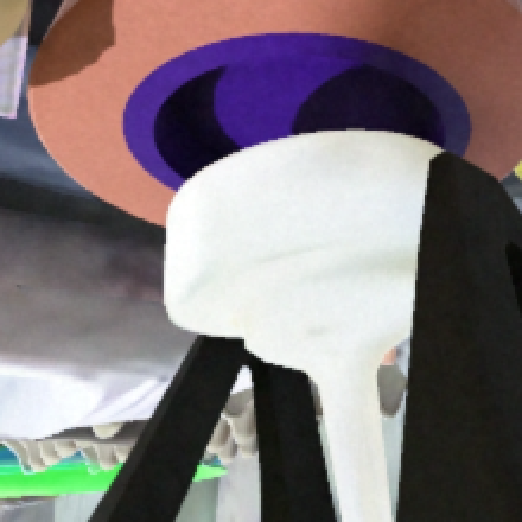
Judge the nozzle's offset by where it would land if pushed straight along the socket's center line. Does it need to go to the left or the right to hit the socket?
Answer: left
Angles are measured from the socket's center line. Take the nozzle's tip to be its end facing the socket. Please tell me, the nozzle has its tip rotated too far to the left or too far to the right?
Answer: Too far to the left.
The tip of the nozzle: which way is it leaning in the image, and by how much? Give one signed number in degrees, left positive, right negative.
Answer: 7°
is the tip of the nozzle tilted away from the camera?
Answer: no
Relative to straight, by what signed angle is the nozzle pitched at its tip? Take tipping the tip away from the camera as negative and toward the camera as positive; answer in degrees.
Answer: +3°
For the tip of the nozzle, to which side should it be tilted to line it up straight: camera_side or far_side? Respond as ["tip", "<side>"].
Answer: ["tip", "far_side"]
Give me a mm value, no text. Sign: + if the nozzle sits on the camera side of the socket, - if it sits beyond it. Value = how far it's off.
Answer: -4.0
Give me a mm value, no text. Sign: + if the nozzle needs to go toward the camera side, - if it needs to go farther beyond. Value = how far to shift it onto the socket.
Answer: 4.0
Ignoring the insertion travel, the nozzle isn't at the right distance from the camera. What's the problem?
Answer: It's too far from the camera.
